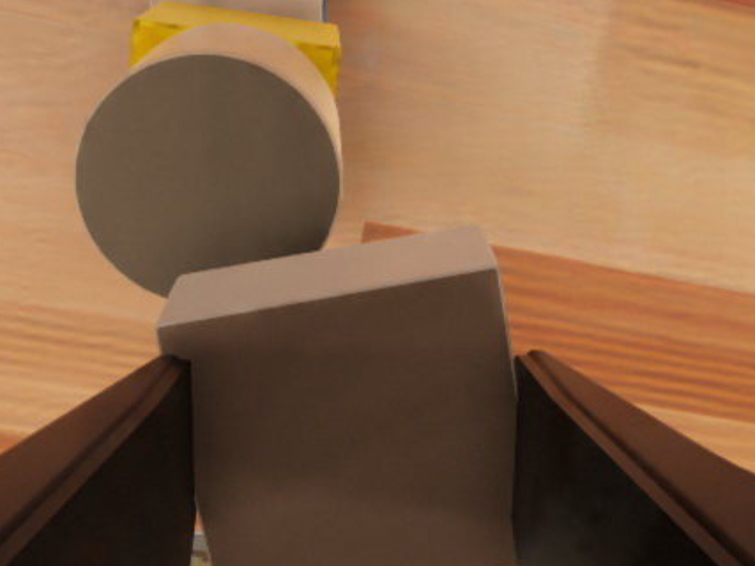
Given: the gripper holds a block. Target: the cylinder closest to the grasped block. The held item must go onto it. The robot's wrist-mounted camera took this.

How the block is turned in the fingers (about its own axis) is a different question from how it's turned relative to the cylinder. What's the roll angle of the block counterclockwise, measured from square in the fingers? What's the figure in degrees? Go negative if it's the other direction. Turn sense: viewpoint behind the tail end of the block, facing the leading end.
11
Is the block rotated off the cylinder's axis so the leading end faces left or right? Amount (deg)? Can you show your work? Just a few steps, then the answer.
Leading end at (356, 385)
10 mm back along its center line: (357, 429)
If it were straight, that would be at (359, 432)
The difference has a component of 2.5 px left
At about 10.99 px/mm, that's 2.5 / 10.99 = 0.2 mm
Its tail end leans asin(0.2 / 10) = 1° that way, so its leading end points right
Final answer: right, 1°
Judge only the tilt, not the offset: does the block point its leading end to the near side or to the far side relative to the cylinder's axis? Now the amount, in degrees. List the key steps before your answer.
If it were straight, the block would be seen about 25° from end-on
It's seen about 23° from end-on
Its tail end leans 25 - 23 = 2° to the near side, so its leading end points to the far side
Final answer: far side, 2°
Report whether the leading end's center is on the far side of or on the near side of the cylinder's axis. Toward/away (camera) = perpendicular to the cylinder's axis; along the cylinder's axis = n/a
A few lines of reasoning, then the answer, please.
Leading end at (356, 385), cylinder at (209, 184)
Gap along the axis ≈ 22.8 mm
Pushed straight on, it lands at (350, 305)
Its miss has a component of 104.3 px to the far side
Scale that way ≈ 8.18 px/mm
Offset = 104.3 / 8.18 = 12.8 mm
Final answer: far side
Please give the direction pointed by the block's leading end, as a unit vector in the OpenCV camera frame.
[-0.10, -0.24, 0.97]
